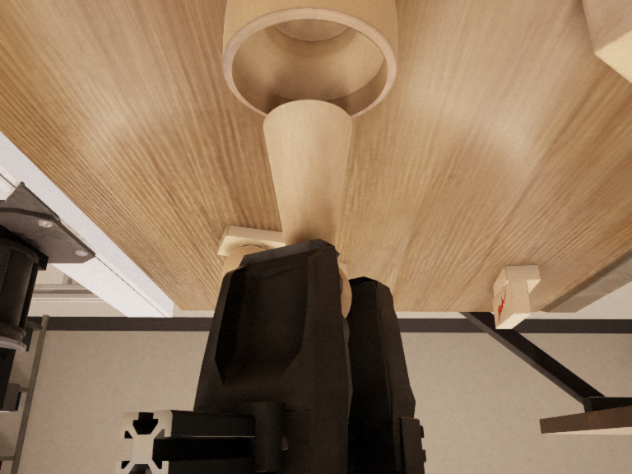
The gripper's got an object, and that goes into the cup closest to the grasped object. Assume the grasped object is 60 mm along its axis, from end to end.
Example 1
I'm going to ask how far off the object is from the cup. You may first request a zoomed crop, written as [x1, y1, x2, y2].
[130, 0, 480, 350]
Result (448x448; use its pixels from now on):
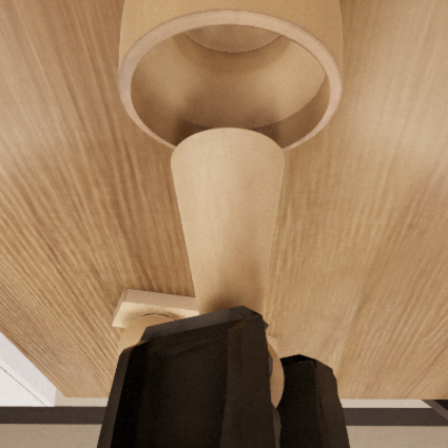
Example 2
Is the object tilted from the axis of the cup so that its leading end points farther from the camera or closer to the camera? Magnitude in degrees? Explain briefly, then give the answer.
Leading end at (227, 162)
30 mm back along its center line: (229, 286)
If it were straight, that would be at (225, 287)
The difference has a component of 1.0 px closer to the camera
At about 1.96 px/mm, that's 1.0 / 1.96 = 0.5 mm
Its tail end leans asin(0.5 / 30) = 1° that way, so its leading end points farther from the camera
Answer: Farther, 1°
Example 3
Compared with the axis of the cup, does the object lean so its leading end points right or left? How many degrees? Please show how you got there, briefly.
Leading end at (227, 162)
30 mm back along its center line: (229, 286)
If it were straight, that would be at (225, 287)
The difference has a component of 4.0 px right
At about 4.93 px/mm, that's 4.0 / 4.93 = 0.8 mm
Its tail end leans asin(0.8 / 30) = 2° that way, so its leading end points left
Answer: Left, 2°
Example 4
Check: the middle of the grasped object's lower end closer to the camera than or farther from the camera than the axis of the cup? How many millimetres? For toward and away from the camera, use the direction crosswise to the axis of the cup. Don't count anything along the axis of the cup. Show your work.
Leading end at (227, 162), cup at (230, 98)
Gap along the axis ≈ 10.7 mm
Pushed straight in, it lands at (228, 122)
Its miss has a component of 23.8 px farther from the camera
Scale that way ≈ 2.91 px/mm
Offset = 23.8 / 2.91 = 8.2 mm
Answer: Farther, 8.2 mm
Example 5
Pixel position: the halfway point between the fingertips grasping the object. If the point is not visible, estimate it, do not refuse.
(234, 338)
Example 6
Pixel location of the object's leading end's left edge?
(170, 162)
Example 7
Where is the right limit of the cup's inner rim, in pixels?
(329, 100)
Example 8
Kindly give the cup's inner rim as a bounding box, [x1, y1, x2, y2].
[130, 23, 329, 155]
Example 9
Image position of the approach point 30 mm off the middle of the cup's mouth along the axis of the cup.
(228, 221)
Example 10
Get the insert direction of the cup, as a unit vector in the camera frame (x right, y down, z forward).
[0.01, -0.93, 0.37]
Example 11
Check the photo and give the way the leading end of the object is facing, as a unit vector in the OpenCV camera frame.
[-0.02, -0.92, 0.39]
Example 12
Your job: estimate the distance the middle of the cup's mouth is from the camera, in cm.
15.1 cm
